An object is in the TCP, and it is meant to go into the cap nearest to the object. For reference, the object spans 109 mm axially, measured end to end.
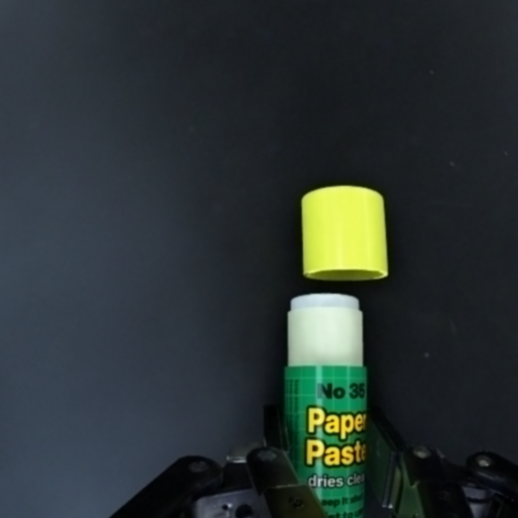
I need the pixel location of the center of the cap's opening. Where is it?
[345, 275]
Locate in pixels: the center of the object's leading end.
[324, 299]
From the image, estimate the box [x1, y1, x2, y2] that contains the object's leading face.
[290, 293, 358, 305]
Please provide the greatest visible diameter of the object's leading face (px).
68
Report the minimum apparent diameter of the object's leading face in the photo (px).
12
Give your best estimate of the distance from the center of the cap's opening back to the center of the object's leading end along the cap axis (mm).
8.7
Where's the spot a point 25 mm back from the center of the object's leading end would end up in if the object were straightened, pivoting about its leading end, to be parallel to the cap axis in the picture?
[325, 368]
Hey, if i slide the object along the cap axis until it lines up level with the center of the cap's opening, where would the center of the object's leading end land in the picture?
[324, 276]
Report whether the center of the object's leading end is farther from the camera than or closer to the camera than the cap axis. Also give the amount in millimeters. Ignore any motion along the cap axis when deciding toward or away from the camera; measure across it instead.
Hard to tell from this view: probably between 1.0 mm closer and 10.0 mm farther. A closer look or another angle would help.
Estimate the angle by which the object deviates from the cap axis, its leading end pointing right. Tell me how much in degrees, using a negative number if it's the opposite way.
-0.1
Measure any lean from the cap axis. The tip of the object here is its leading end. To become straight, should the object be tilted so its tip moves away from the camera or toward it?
It should be tilted so its tip moves toward the camera.
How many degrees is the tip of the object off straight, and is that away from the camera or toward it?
5.4°, away from the camera
